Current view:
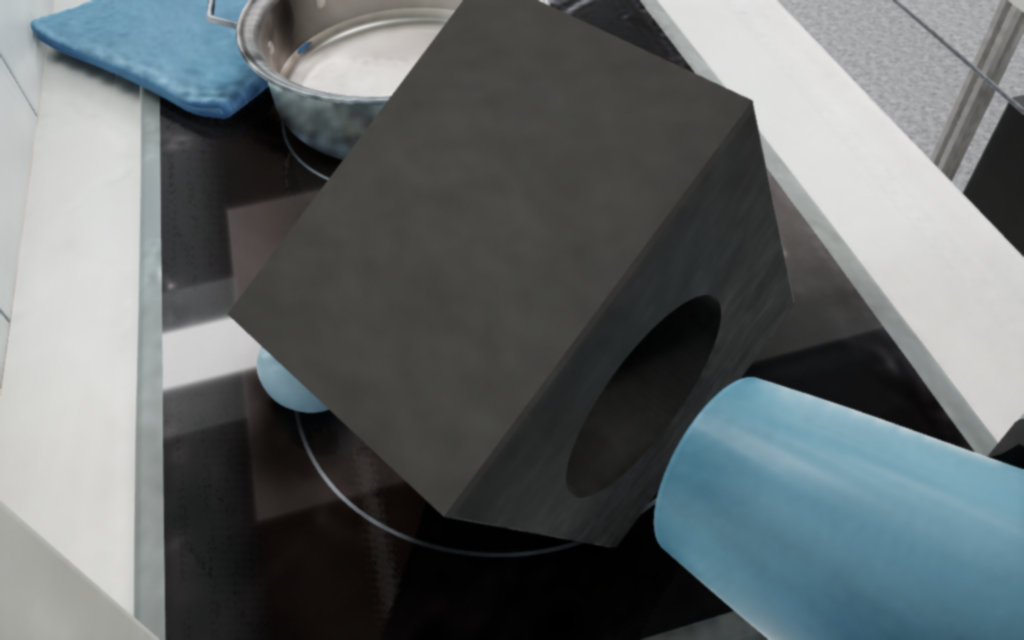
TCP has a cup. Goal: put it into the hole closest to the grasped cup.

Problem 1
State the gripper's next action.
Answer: Swing the cup's tail end 6° down in the image and 11° farther from the camera, pivoting on its leading end. Shift the cup 2.3 mm up in the image and 4.0 mm closer to the camera. Then guide it straight in.

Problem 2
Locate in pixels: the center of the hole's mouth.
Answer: [647, 399]

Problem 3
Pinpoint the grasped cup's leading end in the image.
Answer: [714, 465]

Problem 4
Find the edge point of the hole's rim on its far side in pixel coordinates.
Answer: [672, 419]

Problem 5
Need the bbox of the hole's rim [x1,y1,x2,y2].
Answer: [565, 295, 721, 497]

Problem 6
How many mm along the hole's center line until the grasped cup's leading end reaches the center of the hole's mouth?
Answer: 14.3 mm

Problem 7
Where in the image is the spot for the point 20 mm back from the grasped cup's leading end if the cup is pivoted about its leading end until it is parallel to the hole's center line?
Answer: [823, 544]

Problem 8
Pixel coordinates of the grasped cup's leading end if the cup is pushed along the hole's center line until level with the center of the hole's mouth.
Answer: [644, 414]

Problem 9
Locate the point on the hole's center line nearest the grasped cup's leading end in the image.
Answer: [718, 450]

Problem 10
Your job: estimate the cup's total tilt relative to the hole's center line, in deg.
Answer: 13
